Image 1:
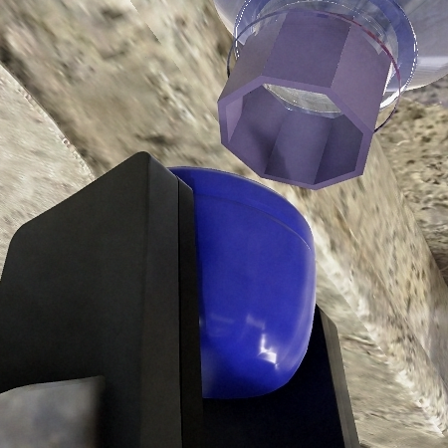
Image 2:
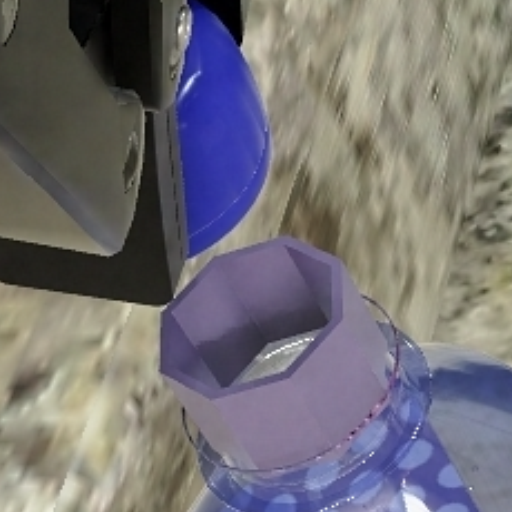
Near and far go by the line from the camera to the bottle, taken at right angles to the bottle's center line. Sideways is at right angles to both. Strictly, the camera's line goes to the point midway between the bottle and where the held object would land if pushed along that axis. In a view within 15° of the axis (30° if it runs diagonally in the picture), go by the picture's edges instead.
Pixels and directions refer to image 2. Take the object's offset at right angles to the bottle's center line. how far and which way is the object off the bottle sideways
1.3 mm left
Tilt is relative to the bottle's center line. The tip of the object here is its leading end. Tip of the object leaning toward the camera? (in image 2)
No
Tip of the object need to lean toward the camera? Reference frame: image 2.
Yes
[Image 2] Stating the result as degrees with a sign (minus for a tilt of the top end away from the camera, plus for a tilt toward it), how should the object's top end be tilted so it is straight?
-11°
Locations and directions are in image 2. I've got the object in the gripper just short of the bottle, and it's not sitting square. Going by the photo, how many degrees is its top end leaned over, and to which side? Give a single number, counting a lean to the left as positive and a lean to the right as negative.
-4°
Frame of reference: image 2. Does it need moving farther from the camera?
No.
